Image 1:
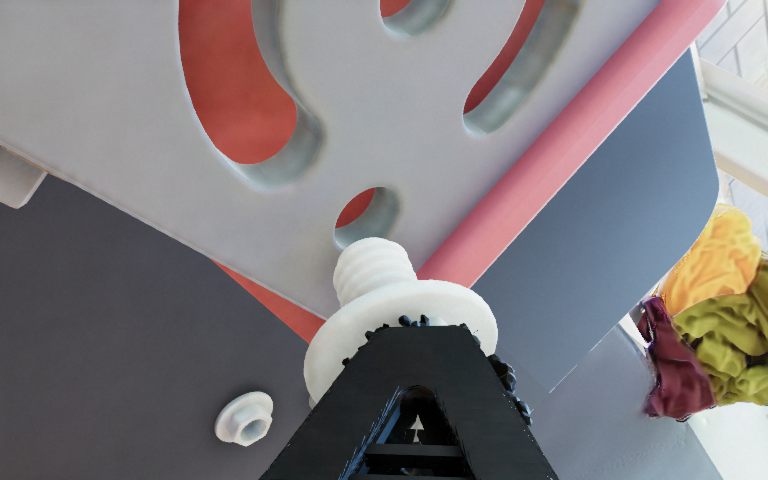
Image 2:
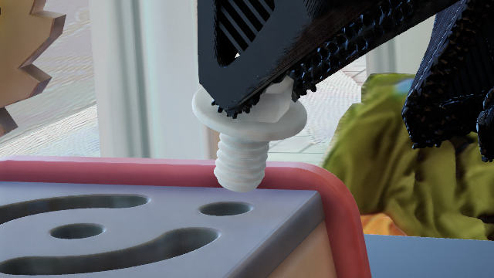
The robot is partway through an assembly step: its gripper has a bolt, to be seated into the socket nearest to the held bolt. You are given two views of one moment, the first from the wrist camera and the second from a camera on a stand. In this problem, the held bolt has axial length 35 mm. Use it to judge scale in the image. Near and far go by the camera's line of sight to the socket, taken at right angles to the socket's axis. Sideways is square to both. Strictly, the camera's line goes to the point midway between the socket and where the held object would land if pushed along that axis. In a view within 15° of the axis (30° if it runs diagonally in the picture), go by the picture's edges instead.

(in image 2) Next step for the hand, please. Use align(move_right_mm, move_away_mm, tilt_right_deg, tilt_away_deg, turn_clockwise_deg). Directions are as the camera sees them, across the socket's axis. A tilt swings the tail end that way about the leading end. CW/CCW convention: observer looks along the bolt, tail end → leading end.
align(-4.2, 4.5, -11, 16, 0)
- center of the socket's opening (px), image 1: (368, 220)
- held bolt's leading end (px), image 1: (369, 262)
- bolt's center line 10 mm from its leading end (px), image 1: (382, 298)
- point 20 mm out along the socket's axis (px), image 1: (427, 277)
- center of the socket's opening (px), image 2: (225, 208)
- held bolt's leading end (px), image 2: (237, 181)
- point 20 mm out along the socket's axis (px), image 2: (221, 144)
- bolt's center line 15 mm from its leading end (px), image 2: (245, 137)
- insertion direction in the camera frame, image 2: [0.06, 0.98, 0.21]
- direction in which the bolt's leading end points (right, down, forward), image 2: [-0.15, 0.88, 0.46]
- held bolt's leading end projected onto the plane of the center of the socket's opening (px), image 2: (239, 211)
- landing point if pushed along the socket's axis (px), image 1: (343, 235)
